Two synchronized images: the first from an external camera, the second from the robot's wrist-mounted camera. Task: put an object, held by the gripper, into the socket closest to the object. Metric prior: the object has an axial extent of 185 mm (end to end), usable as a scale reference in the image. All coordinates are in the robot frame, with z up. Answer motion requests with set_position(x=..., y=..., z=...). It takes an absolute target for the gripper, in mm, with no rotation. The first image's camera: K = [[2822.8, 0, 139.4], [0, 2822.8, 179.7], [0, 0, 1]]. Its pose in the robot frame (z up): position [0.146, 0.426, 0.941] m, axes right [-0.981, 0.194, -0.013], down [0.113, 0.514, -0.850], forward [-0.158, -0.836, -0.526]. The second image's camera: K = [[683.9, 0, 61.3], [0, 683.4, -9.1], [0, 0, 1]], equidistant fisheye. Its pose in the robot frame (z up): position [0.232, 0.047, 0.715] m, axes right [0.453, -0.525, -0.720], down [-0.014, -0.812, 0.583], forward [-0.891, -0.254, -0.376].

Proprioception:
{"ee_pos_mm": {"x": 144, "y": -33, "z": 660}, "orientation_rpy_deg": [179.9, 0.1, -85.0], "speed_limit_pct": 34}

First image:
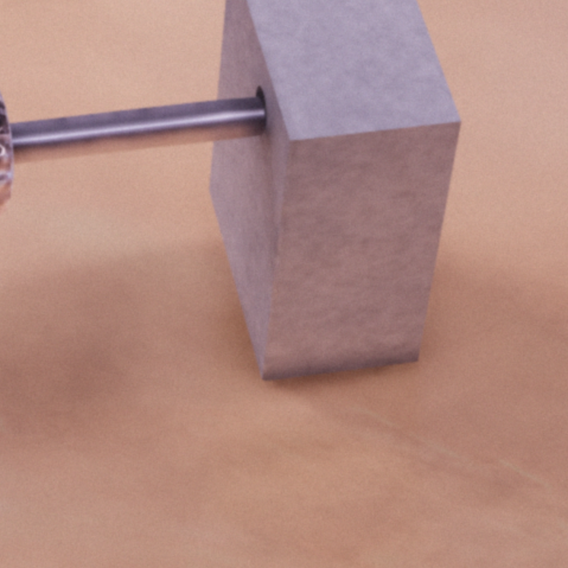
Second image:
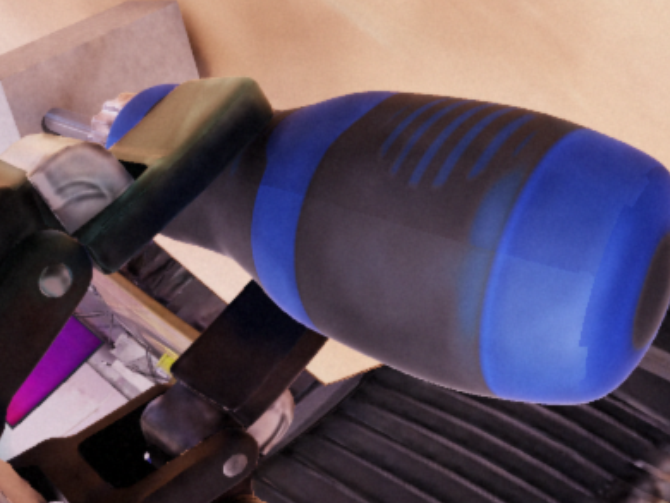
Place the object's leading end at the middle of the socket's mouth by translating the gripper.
set_position(x=143, y=-34, z=661)
